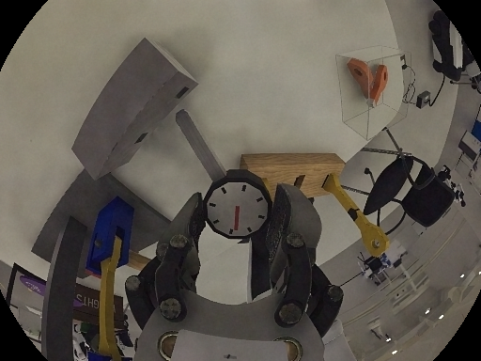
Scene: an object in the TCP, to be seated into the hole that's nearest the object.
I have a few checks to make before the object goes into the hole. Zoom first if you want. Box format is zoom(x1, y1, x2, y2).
zoom(110, 70, 210, 170)
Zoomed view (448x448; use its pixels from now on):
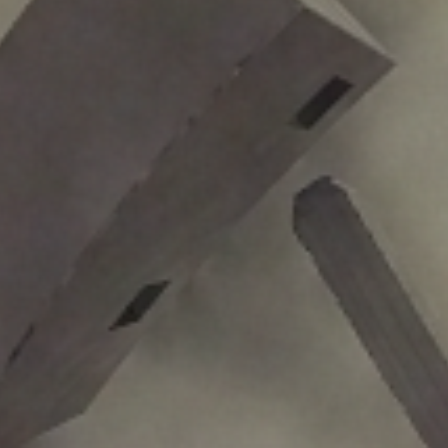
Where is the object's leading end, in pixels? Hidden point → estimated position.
(313, 186)
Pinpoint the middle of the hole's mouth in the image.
(320, 104)
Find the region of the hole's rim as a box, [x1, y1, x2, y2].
[284, 75, 355, 130]
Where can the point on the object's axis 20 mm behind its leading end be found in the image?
(383, 303)
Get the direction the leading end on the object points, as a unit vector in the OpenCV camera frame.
[-0.50, -0.83, -0.25]
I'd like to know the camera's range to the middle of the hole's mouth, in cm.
11.9 cm
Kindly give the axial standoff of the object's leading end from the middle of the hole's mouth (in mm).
8
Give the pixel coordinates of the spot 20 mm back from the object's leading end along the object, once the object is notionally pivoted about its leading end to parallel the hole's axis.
(405, 287)
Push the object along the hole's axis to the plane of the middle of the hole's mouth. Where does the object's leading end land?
(278, 147)
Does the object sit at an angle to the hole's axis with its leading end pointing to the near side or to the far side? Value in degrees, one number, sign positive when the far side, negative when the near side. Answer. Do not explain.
1
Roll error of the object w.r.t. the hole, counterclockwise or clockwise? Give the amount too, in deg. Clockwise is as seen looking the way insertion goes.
Can't tell exactly from this view: probably between 11° clockwise and 20° counterclockwise. A closer look or another angle would help.
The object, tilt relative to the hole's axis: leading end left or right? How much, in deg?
11° right
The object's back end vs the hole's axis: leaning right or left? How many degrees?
11° left
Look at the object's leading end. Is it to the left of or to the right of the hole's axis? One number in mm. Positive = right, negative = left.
-9
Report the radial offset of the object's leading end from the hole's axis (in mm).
9
